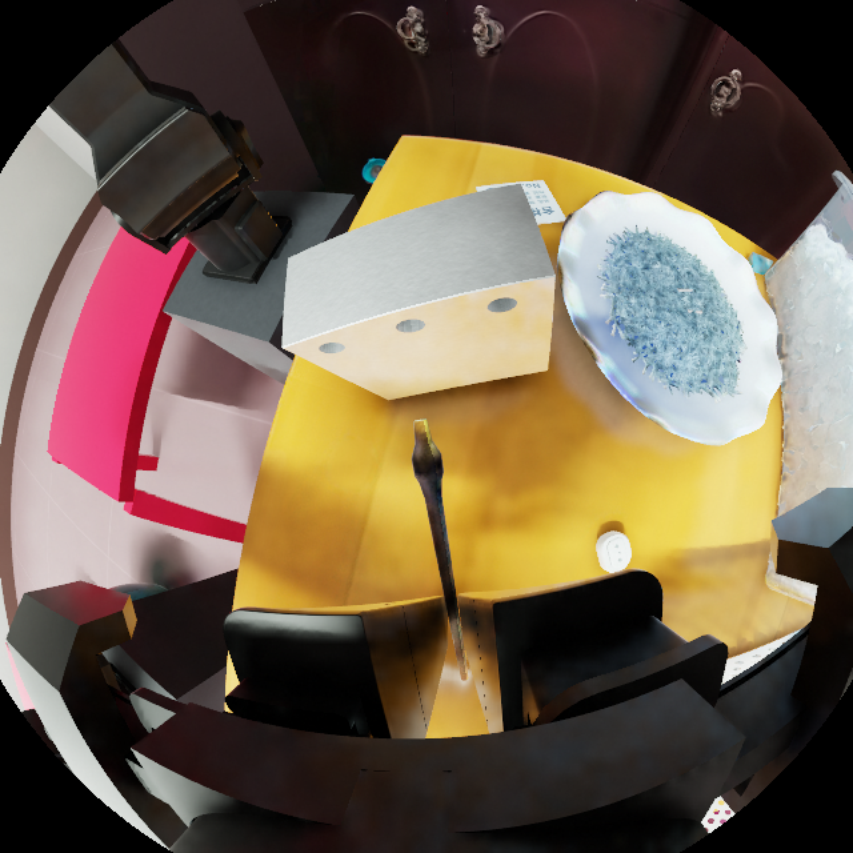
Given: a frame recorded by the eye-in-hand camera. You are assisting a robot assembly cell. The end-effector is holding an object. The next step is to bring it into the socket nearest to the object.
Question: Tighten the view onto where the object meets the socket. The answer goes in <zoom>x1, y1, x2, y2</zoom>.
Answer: <zoom>320, 290, 570, 540</zoom>
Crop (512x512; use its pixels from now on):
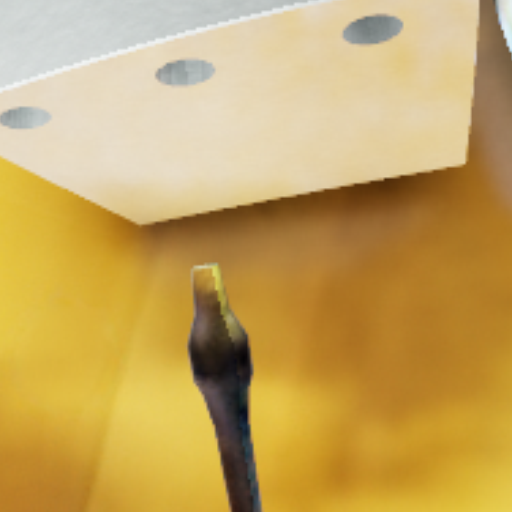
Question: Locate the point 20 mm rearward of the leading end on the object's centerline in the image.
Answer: (227,401)
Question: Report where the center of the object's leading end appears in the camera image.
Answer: (204,266)
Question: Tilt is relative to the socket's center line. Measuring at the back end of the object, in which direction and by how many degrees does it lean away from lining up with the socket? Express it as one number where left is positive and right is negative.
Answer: -3°
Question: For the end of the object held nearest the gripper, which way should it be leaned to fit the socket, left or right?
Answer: left
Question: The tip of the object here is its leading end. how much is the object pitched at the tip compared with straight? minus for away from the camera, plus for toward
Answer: +17°
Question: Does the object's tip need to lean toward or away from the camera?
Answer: It needs to lean away from the camera.
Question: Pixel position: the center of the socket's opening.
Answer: (185,73)
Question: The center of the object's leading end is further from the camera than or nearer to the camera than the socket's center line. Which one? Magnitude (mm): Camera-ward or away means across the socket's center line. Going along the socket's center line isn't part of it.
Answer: 2.1 mm nearer
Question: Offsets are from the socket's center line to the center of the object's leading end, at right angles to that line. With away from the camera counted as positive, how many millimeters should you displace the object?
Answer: 2.1 mm
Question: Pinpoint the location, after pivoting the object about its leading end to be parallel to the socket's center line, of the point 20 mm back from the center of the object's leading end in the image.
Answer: (220,408)
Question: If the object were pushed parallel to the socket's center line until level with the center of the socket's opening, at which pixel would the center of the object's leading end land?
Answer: (183,67)
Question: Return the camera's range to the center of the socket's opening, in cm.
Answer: 11.1 cm
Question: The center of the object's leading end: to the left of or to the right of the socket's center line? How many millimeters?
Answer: 0.2 mm left
